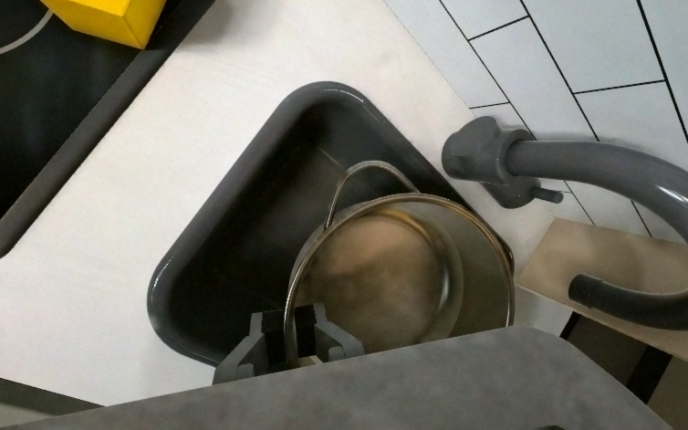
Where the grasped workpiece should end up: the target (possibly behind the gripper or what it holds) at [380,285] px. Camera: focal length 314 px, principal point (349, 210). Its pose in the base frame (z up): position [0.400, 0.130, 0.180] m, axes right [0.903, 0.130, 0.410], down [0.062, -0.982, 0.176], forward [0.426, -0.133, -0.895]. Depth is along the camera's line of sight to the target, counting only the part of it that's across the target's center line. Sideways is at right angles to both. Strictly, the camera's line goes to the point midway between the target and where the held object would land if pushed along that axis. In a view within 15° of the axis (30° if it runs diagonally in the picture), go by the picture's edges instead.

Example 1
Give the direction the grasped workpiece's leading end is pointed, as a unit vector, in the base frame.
[0.18, -0.09, -0.98]
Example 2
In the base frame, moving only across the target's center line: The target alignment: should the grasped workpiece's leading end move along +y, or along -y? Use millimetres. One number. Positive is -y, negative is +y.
4
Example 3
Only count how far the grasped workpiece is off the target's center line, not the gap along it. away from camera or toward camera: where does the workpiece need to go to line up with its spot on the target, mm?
away from camera, 11 mm
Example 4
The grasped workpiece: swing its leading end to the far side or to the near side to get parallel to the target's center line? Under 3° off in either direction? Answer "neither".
Near side
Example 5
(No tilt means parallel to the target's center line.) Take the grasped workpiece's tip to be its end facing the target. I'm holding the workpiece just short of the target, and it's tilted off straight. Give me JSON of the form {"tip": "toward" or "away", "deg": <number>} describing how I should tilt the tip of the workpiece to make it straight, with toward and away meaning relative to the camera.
{"tip": "toward", "deg": 12}
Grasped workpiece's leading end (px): (374, 286)
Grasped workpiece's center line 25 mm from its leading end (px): (389, 299)
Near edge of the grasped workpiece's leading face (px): (317, 240)
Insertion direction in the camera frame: [-0.41, -0.18, 0.89]
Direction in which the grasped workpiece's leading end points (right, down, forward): [-0.25, -0.07, 0.97]
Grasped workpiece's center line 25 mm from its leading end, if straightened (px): (395, 302)
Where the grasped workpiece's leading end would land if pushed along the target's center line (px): (368, 280)
